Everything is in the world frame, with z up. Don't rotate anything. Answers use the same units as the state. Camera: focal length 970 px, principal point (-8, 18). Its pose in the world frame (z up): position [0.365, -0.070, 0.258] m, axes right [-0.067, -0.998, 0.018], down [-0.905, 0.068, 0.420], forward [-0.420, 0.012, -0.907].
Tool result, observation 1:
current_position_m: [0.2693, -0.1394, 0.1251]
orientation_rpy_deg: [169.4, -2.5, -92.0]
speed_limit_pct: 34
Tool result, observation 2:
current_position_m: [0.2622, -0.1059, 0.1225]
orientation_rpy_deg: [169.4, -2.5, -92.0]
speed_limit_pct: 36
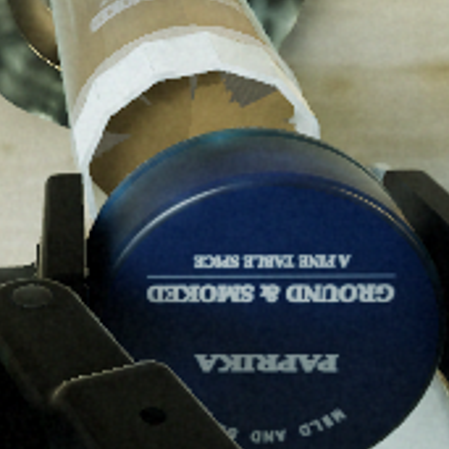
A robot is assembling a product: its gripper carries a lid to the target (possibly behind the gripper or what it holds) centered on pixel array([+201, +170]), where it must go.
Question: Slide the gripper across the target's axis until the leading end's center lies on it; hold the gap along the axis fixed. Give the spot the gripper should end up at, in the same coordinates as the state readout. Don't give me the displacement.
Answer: [0.2617, -0.1059, 0.1225]
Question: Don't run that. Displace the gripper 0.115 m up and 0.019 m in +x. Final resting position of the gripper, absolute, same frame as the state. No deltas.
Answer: [0.2812, -0.1059, 0.2375]
